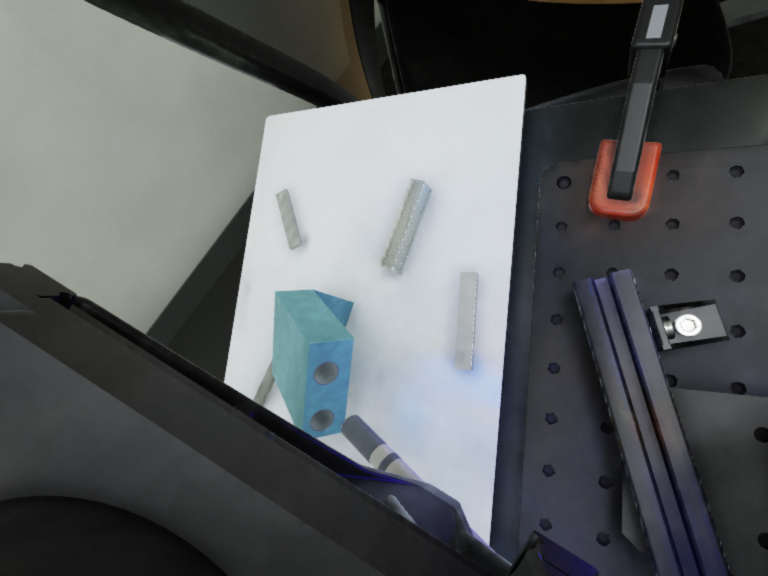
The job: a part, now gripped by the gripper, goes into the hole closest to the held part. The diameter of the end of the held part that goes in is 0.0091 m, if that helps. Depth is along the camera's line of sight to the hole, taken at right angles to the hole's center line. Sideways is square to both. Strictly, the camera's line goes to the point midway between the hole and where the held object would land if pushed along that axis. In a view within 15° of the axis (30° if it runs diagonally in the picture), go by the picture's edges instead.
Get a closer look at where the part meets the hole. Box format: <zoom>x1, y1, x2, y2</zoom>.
<zoom>270, 340, 440, 510</zoom>
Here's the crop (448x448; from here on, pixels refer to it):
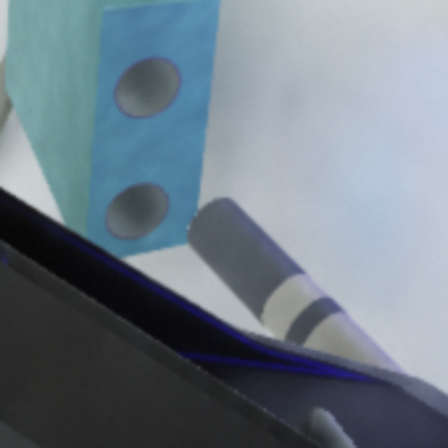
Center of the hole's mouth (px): (148, 87)
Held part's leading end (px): (209, 220)
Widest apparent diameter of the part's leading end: 63 px
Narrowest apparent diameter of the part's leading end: 33 px
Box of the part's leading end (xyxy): [184, 194, 233, 246]
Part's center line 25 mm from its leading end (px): (319, 334)
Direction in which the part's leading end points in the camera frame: [-0.64, -0.41, 0.65]
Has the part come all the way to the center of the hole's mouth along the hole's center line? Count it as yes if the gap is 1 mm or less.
No
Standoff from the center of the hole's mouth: 32.7 mm
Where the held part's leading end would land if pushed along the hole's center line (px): (138, 105)
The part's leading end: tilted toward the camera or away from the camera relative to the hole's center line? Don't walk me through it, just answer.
Toward
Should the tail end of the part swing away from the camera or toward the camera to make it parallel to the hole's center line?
Toward
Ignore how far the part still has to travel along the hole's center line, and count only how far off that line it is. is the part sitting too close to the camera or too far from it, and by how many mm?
too far from the camera, 2.0 mm
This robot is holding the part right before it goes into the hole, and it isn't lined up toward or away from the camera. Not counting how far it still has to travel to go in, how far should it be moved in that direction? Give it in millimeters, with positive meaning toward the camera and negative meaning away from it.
+2.0 mm
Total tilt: 16.2°
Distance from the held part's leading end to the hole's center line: 3.5 mm
